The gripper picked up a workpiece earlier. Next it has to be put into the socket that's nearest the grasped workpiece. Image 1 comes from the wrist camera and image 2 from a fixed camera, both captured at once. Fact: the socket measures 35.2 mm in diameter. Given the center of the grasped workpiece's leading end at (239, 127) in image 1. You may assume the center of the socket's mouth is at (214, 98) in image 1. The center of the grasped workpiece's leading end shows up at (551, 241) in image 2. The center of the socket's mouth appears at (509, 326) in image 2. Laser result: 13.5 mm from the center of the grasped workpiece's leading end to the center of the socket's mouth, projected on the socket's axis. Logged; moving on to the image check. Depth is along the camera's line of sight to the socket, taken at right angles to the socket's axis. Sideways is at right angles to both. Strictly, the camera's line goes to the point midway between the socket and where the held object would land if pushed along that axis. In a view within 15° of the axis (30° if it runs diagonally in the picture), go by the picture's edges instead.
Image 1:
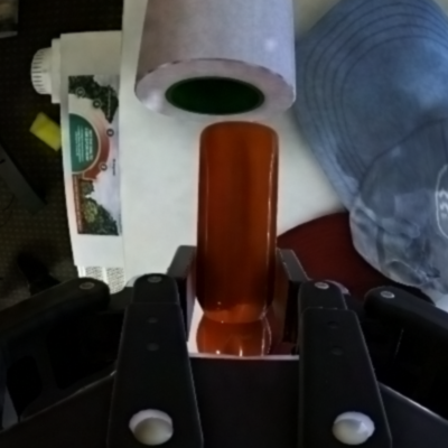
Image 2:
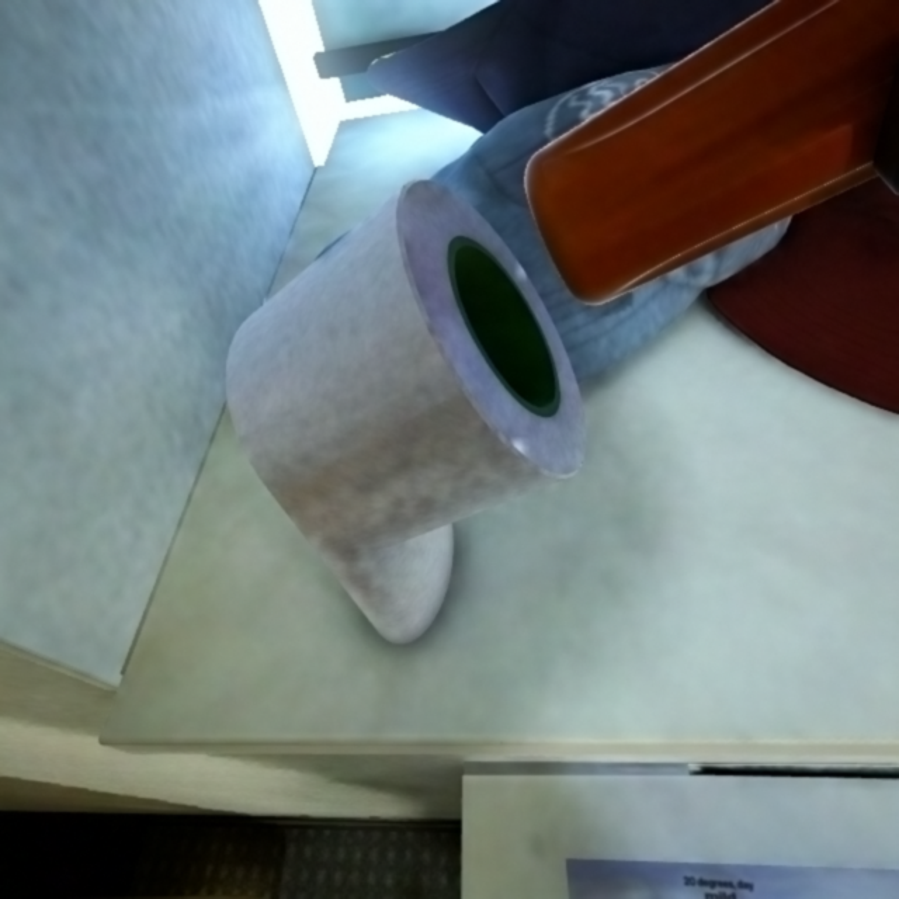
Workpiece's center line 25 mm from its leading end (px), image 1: (238, 193)
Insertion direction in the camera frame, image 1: [0.04, -1.00, 0.01]
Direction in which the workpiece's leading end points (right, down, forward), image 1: [0.03, -0.99, -0.10]
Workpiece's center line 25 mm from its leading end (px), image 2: (687, 166)
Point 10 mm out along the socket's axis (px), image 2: (554, 300)
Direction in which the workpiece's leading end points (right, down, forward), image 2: [-0.84, 0.34, 0.42]
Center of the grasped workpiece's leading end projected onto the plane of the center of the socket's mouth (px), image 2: (492, 279)
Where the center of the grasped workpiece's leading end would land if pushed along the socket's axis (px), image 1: (240, 94)
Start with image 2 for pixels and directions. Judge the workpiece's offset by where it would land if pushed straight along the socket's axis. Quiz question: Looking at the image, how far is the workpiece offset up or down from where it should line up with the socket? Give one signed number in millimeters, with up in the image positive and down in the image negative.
+10 mm
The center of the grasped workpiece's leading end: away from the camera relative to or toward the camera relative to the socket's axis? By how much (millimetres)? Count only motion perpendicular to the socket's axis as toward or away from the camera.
5 mm away
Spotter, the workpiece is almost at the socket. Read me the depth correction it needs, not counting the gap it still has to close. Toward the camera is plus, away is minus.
+5 mm
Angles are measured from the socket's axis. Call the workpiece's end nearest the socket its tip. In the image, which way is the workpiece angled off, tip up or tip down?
Tip up
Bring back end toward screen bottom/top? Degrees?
Toward screen top, 4°
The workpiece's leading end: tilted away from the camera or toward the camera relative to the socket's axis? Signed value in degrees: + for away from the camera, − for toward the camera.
-4
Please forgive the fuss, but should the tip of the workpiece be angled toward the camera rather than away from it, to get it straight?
No
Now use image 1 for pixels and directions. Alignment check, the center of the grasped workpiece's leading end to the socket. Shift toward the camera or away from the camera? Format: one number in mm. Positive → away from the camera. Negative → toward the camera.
4
